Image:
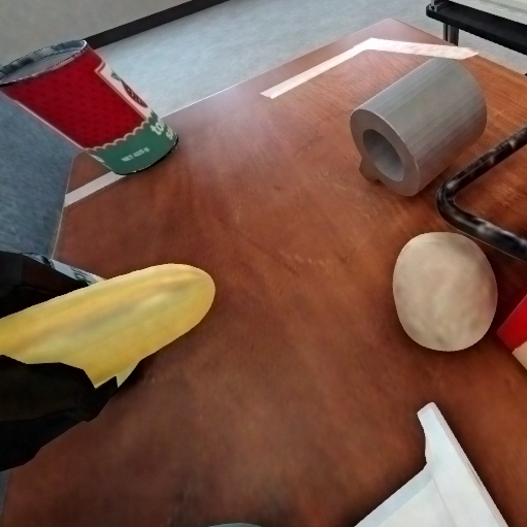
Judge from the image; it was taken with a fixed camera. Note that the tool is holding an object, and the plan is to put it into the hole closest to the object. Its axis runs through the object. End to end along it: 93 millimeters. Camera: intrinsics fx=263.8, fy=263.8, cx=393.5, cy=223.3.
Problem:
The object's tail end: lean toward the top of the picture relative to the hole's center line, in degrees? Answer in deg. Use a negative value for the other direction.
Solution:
16
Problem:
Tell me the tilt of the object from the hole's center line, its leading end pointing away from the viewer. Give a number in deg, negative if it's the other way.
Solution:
15
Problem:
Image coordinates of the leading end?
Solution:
[212, 280]
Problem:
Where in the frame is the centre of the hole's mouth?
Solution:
[382, 156]
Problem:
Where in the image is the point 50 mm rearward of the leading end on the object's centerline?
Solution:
[32, 360]
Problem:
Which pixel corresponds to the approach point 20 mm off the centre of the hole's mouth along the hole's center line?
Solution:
[354, 178]
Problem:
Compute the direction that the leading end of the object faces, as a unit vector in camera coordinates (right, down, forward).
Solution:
[0.73, -0.38, 0.57]
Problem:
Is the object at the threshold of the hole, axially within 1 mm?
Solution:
no
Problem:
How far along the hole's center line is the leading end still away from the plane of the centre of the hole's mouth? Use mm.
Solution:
96.9 mm
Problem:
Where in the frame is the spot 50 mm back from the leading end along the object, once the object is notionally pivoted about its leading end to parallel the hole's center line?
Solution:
[85, 377]
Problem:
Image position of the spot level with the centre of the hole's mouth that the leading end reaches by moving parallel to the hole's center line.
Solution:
[380, 152]
